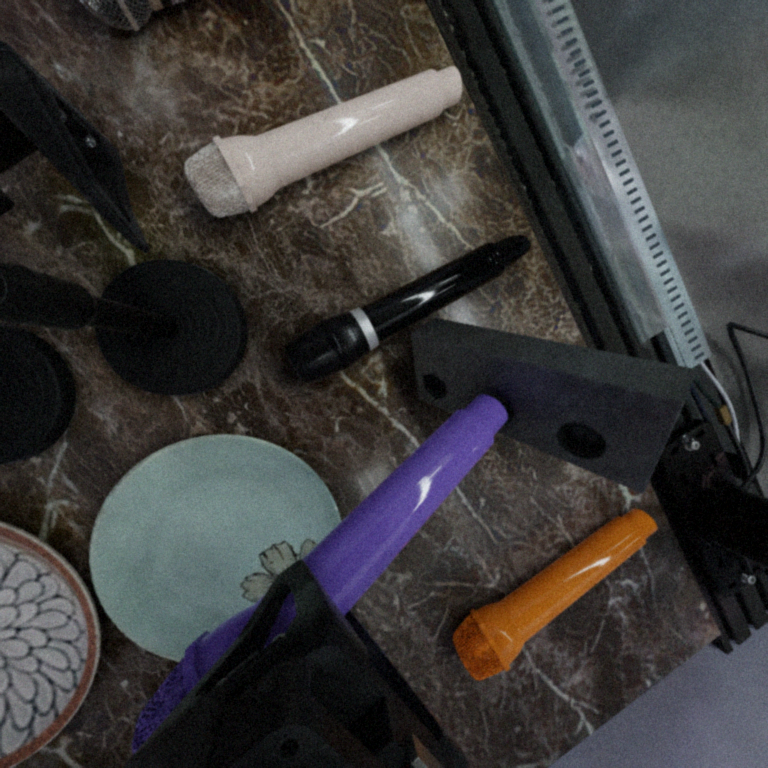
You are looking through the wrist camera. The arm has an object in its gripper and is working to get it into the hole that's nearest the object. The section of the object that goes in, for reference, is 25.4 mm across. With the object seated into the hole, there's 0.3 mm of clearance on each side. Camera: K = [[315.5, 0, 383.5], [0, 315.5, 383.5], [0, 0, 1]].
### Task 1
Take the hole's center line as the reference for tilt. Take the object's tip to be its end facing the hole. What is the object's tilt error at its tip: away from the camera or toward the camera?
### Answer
The tip is off by 12° toward the camera.

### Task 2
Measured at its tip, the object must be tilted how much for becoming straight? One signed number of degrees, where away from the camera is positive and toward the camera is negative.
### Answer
+12°

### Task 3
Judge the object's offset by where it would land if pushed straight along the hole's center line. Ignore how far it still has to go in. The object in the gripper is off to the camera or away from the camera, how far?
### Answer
To the camera, 4.4 mm.
